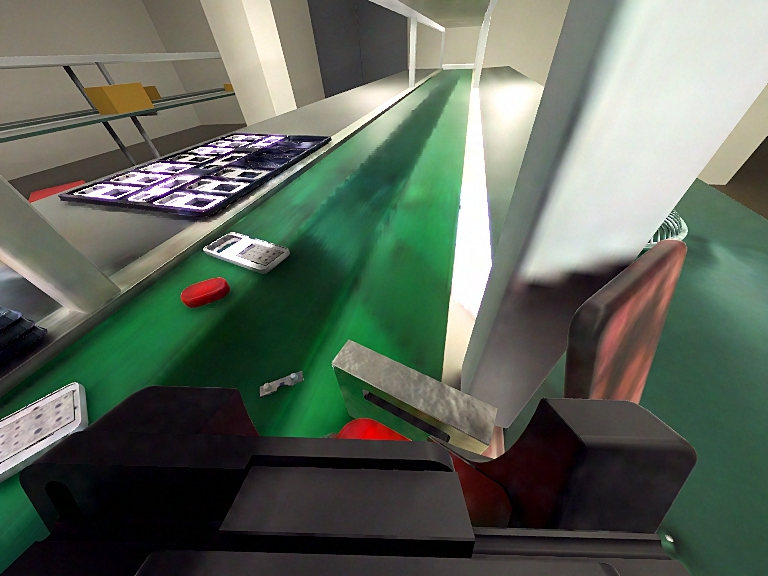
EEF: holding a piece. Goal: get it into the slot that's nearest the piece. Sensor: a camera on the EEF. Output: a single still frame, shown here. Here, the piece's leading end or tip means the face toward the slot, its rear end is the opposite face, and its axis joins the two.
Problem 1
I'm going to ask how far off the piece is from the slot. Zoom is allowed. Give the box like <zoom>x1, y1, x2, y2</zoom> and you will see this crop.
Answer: <zoom>330, 350, 510, 530</zoom>
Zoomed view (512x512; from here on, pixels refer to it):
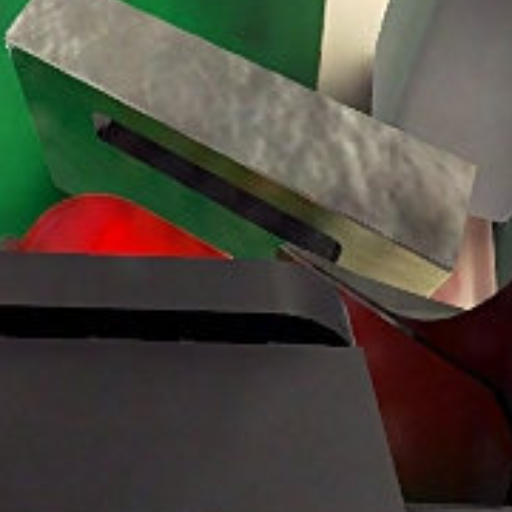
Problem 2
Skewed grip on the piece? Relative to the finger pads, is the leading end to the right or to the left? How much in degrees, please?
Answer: Unclear from this view: somewhere between 9 degrees right and 58 degrees right. I'd look again from closer, or from another side.
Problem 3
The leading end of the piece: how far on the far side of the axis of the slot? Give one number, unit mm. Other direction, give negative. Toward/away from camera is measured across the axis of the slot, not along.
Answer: -0.4
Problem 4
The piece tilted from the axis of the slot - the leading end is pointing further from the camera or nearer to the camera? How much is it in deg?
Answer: Further, 12 degrees
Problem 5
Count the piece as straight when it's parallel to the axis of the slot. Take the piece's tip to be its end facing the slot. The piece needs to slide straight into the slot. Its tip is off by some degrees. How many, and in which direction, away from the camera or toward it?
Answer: 12 degrees, away from the camera.
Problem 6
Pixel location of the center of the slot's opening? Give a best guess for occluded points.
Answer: (208, 185)
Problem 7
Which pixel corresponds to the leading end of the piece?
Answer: (183, 241)
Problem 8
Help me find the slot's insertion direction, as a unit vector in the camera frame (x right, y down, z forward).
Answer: [0.47, -0.62, 0.62]
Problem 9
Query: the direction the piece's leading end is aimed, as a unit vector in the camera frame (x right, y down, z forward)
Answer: [0.45, -0.47, 0.76]
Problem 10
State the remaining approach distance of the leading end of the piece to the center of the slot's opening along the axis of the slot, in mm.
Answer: 12.5 mm
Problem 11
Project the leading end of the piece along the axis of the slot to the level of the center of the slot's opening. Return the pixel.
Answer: (209, 185)
